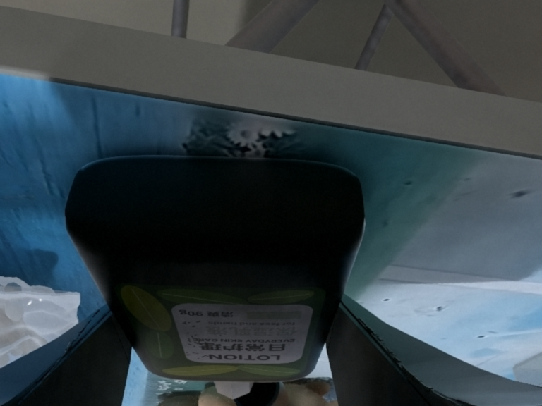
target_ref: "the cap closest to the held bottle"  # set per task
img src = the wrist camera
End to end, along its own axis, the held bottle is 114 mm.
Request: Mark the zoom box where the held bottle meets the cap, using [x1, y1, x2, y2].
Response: [140, 226, 320, 406]
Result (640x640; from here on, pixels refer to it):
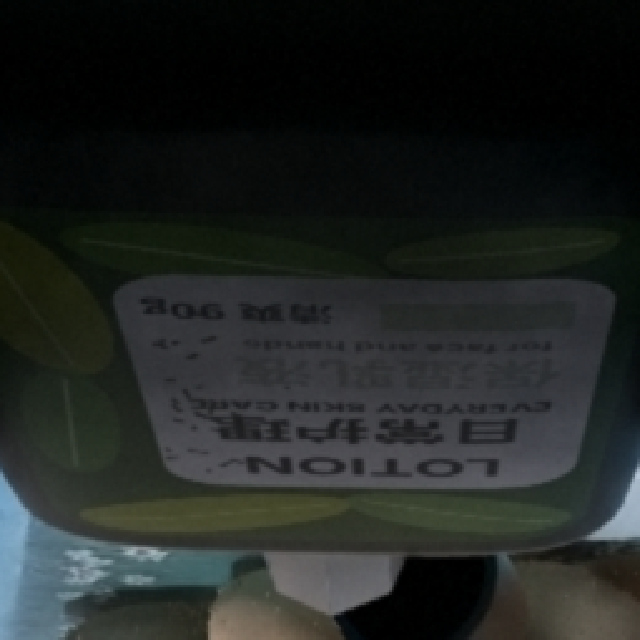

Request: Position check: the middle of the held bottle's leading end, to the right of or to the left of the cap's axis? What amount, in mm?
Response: left, 2.4 mm

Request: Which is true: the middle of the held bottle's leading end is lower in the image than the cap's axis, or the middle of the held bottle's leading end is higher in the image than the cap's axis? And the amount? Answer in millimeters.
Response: lower, 2.8 mm

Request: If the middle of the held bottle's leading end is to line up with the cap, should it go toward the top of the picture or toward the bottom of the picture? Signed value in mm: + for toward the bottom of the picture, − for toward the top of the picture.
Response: -2.8

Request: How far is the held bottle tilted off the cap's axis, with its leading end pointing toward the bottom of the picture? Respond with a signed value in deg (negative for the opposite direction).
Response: 2

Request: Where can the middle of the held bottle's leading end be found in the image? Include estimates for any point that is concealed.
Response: (335, 533)

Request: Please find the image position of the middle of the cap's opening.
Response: (410, 570)

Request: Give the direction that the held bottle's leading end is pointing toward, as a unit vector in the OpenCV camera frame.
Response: [-0.03, 0.58, 0.81]

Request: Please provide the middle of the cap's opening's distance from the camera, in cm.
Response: 22.7 cm

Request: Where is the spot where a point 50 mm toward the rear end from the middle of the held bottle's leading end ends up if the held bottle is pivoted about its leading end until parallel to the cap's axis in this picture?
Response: (194, 371)

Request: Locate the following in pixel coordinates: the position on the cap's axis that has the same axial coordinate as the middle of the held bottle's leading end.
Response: (358, 505)

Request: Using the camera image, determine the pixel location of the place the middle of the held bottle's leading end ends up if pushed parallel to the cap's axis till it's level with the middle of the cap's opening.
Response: (390, 595)
